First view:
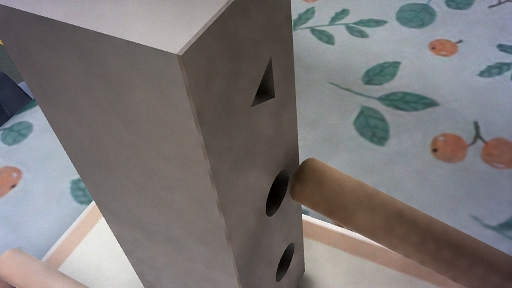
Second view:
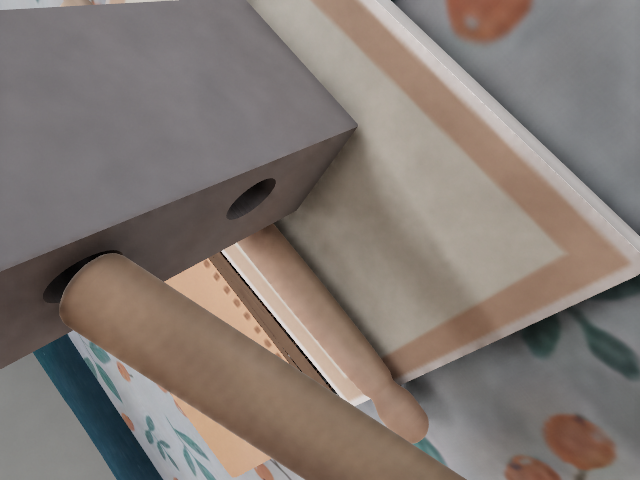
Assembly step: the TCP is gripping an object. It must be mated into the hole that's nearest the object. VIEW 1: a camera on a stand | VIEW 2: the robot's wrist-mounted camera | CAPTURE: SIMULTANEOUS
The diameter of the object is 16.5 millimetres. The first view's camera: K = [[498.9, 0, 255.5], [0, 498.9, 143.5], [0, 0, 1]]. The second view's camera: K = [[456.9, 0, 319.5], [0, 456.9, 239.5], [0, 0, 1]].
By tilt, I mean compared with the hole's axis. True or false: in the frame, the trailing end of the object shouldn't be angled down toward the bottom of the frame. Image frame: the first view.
True

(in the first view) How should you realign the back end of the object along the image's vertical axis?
Tilt it up

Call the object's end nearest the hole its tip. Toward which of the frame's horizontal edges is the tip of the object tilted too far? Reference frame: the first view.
Toward the top edge

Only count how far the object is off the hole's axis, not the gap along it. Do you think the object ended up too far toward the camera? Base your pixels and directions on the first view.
No

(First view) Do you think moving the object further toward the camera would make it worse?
No

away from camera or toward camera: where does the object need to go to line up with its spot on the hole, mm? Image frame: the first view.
toward camera, 1.1 mm

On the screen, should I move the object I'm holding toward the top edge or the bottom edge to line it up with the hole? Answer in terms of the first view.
bottom

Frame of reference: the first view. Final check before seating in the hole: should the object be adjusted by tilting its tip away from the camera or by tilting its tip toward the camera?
It should be adjusted by tilting its tip 18° away from the camera.
